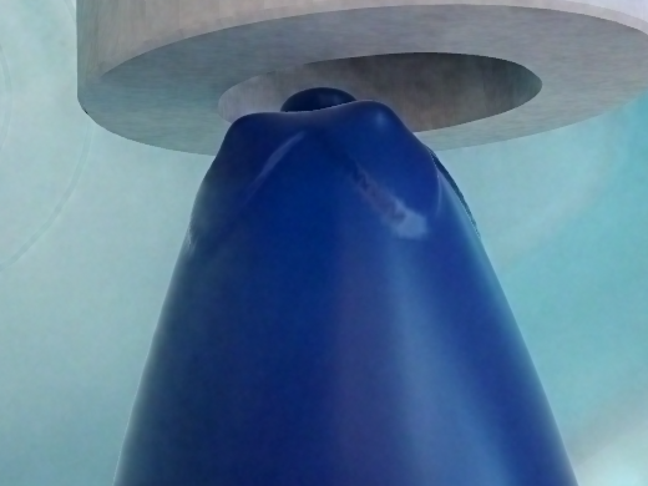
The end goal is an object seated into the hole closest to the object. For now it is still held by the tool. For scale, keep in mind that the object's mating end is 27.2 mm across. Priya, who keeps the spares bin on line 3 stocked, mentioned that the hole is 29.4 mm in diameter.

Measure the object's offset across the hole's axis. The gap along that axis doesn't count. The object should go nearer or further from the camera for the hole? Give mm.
Further, 3.9 mm.
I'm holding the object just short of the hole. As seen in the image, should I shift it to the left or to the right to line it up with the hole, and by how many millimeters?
To the right, 5.3 mm
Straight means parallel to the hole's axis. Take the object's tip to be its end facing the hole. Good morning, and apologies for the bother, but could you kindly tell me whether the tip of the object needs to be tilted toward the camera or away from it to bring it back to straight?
Toward
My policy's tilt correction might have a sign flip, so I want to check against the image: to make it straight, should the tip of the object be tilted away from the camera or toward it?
The tip should be tilted toward the camera.
